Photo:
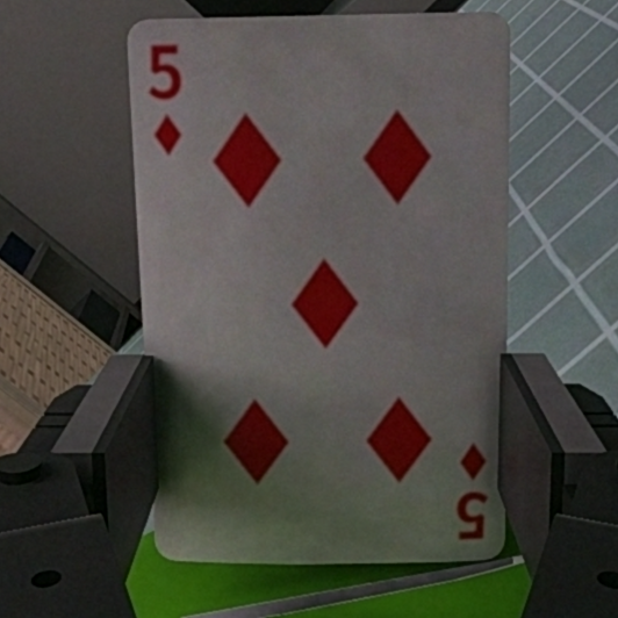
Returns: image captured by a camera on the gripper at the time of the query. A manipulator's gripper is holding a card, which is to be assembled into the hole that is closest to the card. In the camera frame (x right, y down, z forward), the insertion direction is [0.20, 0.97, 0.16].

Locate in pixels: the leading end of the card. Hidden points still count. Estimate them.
[328, 561]
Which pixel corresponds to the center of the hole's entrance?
[334, 597]
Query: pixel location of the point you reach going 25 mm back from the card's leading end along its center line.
[326, 412]
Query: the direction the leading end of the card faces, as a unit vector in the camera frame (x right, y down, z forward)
[0.02, 0.99, 0.17]
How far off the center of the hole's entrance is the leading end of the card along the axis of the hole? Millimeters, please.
5.2 mm
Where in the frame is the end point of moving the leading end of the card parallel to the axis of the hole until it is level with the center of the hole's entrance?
[335, 591]
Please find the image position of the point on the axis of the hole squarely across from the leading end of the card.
[328, 567]
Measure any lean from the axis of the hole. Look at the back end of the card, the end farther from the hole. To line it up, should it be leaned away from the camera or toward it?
Away
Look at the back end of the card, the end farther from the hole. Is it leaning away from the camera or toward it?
Toward it
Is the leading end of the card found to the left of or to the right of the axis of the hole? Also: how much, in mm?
right, 0.3 mm
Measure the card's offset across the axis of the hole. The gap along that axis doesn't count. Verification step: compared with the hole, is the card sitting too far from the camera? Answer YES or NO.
YES
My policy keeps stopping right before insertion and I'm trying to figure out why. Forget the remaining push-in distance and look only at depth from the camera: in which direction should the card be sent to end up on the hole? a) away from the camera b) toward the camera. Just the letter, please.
b
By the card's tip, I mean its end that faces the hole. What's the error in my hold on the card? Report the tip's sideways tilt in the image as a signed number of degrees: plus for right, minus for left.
-11°
